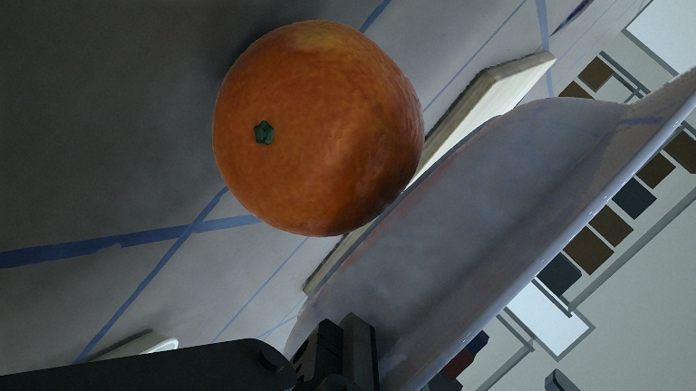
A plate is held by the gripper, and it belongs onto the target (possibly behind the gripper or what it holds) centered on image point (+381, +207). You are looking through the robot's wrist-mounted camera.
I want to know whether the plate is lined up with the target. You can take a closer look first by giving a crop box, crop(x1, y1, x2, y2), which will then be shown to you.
crop(290, 61, 620, 391)
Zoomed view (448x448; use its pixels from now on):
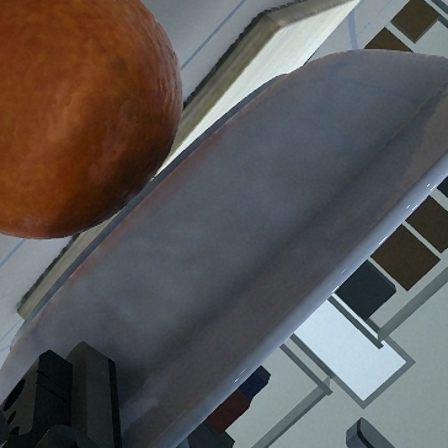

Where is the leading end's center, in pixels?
(150, 216)

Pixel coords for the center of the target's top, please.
(123, 199)

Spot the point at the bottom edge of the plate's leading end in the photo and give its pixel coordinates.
(14, 352)

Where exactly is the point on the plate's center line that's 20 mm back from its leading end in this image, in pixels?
(204, 269)

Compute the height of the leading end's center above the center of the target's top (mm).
8.1

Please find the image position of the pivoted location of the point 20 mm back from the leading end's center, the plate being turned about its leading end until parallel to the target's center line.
(204, 269)

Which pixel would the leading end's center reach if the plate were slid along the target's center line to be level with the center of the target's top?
(129, 195)

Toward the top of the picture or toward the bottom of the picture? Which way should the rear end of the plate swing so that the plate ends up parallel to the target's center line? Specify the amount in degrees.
0°

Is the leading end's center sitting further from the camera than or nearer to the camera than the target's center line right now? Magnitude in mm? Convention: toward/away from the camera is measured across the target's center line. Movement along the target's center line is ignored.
Unclear from this view: probably between 3.0 mm nearer and 7.0 mm further. A closer look or another angle would help.
